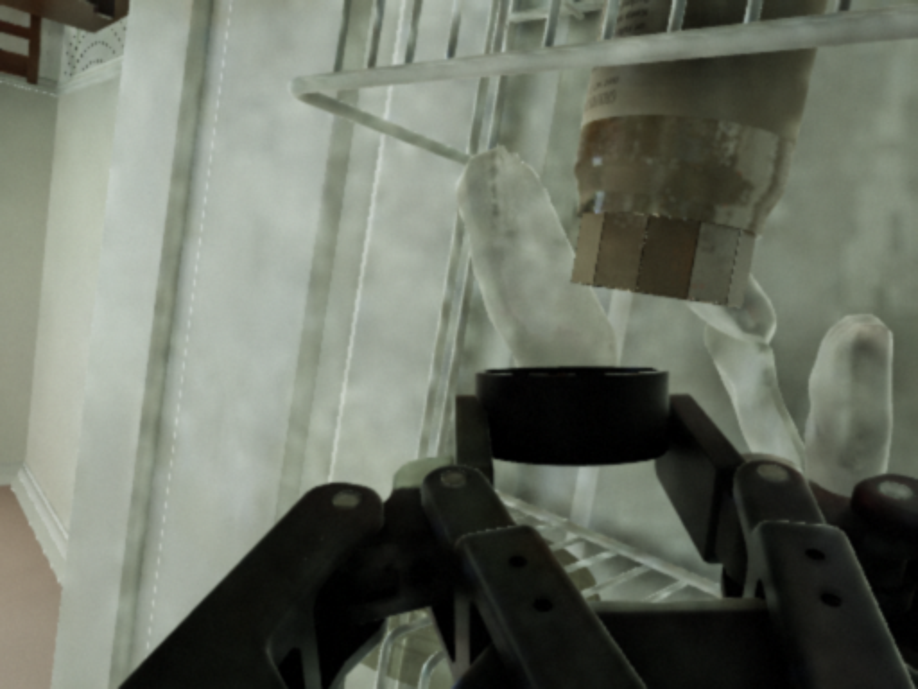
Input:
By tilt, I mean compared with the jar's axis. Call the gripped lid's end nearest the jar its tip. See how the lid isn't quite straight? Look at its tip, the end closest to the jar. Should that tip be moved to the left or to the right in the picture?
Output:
Right
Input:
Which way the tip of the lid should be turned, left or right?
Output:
It should be turned to the right.
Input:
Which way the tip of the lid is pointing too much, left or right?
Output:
It points too much to the left.
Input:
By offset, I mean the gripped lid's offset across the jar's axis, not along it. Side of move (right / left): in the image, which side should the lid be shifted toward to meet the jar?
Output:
Right
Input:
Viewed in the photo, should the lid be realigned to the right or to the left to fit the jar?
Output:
Right
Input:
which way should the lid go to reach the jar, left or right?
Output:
right
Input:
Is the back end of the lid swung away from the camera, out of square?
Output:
No
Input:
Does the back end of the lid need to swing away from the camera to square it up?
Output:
Yes
